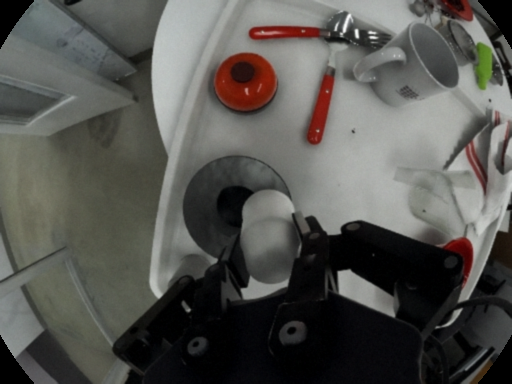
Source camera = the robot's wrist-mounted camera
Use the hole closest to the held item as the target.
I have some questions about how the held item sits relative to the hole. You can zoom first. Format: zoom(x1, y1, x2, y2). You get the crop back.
zoom(170, 140, 350, 320)
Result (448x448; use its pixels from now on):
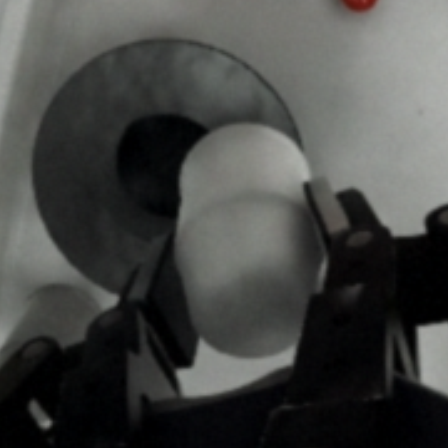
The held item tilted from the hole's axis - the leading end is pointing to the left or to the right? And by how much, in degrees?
1° right
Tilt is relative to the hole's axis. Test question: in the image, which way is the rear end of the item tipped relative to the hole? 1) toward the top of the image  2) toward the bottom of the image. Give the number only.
2
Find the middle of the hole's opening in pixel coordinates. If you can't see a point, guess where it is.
[165, 181]
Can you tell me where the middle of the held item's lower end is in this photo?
[245, 183]
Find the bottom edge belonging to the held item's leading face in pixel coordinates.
[243, 238]
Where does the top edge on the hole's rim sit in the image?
[163, 113]
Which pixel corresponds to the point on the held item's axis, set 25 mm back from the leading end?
[247, 220]
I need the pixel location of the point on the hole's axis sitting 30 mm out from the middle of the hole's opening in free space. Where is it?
[154, 206]
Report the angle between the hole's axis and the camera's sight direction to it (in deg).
15
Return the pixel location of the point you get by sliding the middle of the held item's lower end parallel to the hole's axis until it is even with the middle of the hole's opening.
[244, 180]
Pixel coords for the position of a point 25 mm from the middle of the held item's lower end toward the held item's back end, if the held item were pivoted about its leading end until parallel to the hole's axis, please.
[249, 204]
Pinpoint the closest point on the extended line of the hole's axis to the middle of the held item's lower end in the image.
[163, 185]
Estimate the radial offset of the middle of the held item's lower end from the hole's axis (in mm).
27.3
